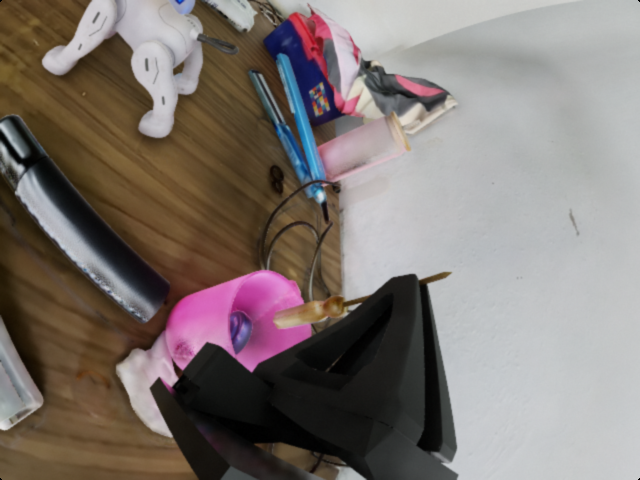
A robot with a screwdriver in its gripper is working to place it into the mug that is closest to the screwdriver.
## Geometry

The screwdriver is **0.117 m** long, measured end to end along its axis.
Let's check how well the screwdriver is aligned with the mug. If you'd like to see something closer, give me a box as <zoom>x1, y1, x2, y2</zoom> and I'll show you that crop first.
<zoom>160, 210, 400, 450</zoom>
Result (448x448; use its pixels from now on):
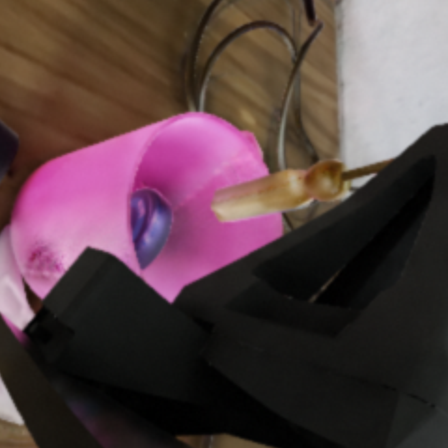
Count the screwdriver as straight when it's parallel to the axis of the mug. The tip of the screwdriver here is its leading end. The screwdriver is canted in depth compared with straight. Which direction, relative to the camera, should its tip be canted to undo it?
Toward the camera
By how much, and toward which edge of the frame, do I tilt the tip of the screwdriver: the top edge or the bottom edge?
3° toward the top edge
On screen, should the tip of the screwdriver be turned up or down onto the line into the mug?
up
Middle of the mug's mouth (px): [216, 222]
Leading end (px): [220, 206]
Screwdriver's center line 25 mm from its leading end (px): [268, 195]
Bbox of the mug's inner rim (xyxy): [131, 117, 279, 331]
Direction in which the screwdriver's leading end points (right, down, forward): [-0.73, 0.34, 0.59]
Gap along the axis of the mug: 0.31 cm
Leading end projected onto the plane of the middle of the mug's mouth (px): [214, 207]
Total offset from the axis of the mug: 0.57 cm
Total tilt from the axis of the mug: 10°
